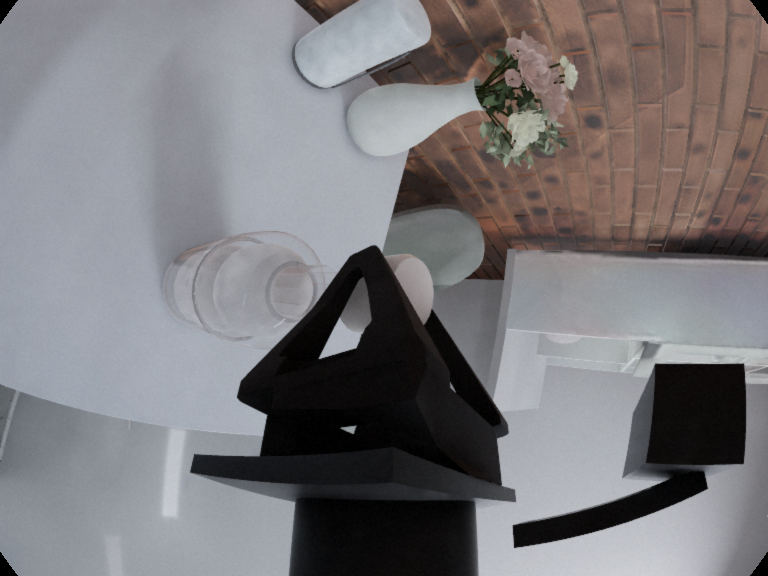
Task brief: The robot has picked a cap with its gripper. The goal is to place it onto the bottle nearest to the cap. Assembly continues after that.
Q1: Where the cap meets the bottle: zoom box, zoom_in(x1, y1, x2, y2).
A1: zoom_in(250, 180, 450, 380)
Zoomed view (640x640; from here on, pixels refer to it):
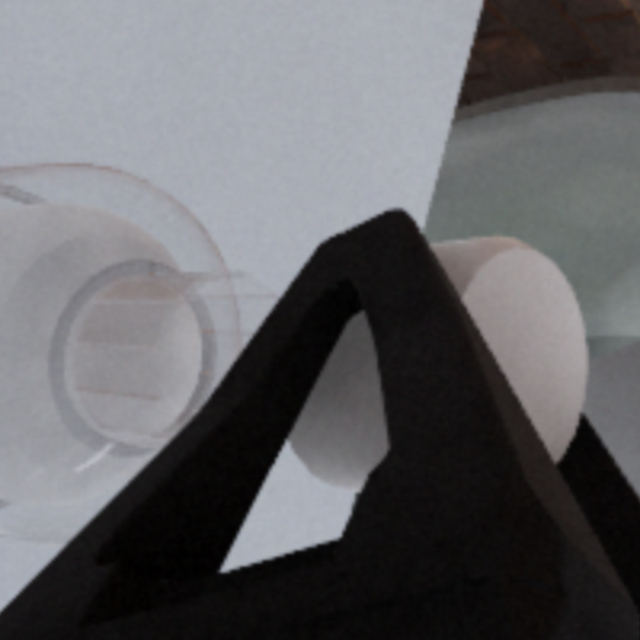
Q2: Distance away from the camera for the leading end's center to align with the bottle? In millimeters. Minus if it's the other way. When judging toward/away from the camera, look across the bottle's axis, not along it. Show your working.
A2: Leading end at (365, 371), bottle at (230, 365)
Gap along the axis ≈ 27.4 mm
Pushed straight on, it lands at (247, 363)
Its miss has a component of 16.4 px away from the camera
Scale that way ≈ 4.42 px/mm
Offset = 16.4 / 4.42 = 3.7 mm
Answer: -3.7
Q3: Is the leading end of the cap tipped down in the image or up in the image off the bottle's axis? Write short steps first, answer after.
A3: Leading end at (365, 371)
20 mm back along its center line: (470, 369)
If it were straight, that would be at (471, 378)
The difference has a component of 8.6 px up in the image
At about 7.12 px/mm, that's 8.6 / 7.12 = 1.2 mm
Its rear end leans asin(1.2 / 20) = 3° that way, so its leading end points down in the image
Answer: down
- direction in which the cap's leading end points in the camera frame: [-0.77, 0.03, 0.64]
